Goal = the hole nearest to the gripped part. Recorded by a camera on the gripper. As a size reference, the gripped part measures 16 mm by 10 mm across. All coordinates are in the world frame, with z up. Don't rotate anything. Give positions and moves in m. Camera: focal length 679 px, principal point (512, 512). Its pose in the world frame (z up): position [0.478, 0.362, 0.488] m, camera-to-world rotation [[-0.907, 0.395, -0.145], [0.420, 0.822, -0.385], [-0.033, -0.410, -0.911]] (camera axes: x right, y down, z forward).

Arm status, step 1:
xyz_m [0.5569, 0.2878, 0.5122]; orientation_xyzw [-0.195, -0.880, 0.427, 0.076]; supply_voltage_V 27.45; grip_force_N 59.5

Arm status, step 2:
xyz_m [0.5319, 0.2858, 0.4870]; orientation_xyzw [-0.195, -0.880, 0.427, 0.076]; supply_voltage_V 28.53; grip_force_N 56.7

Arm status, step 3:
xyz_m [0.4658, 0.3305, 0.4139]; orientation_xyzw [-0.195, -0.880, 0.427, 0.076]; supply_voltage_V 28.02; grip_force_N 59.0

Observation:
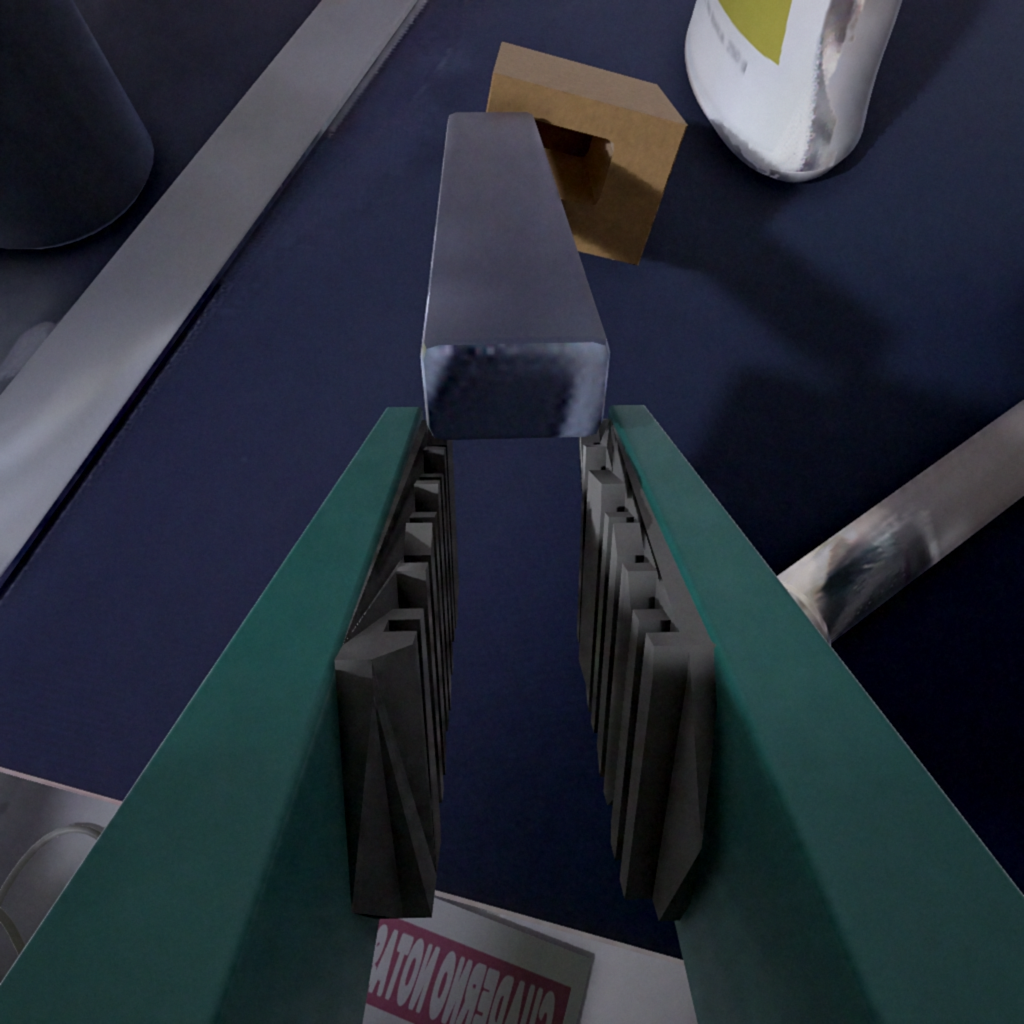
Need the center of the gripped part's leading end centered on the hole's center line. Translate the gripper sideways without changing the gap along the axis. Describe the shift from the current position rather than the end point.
[-0.0111, 0.0077, -0.0046]
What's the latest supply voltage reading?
28.02 V
